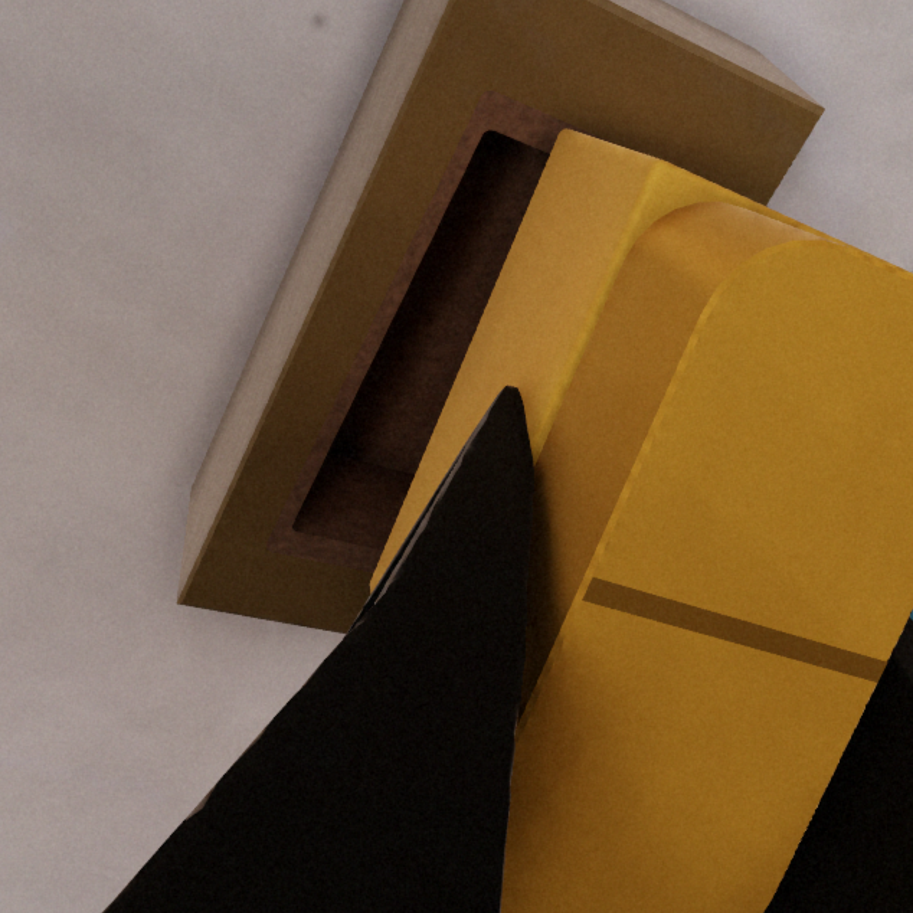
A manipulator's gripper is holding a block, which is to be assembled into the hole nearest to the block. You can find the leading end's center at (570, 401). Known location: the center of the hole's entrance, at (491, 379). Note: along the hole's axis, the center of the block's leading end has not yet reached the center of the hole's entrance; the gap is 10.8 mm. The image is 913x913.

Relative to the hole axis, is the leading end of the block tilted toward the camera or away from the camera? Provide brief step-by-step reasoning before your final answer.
Leading end at (570, 401)
50 mm back along its center line: (707, 586)
If it were straight, that would be at (689, 726)
The difference has a component of 105.5 px toward the camera
At about 7.71 px/mm, that's 105.5 / 7.71 = 13.7 mm
Its rear end leans asin(13.7 / 50) = 16° that way, so its leading end points away from the camera
Final answer: away
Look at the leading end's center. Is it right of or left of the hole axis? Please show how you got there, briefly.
Leading end at (570, 401), hole at (491, 379)
Gap along the axis ≈ 10.8 mm
Pushed straight in, it lands at (554, 355)
Its miss has a component of 66.7 px right
Scale that way ≈ 7.54 px/mm
Offset = 66.7 / 7.54 = 8.8 mm
Final answer: right
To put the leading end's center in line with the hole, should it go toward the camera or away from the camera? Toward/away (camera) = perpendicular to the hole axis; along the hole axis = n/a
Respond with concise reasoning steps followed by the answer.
Leading end at (570, 401), hole at (491, 379)
Gap along the axis ≈ 10.8 mm
Pushed straight in, it lands at (554, 355)
Its miss has a component of 4.2 px toward the camera
Scale that way ≈ 6.17 px/mm
Offset = 4.2 / 6.17 = 0.7 mm
Final answer: away
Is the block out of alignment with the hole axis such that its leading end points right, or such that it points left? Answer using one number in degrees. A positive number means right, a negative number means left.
-5
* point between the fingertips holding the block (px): (640, 443)
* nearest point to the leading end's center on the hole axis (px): (504, 426)
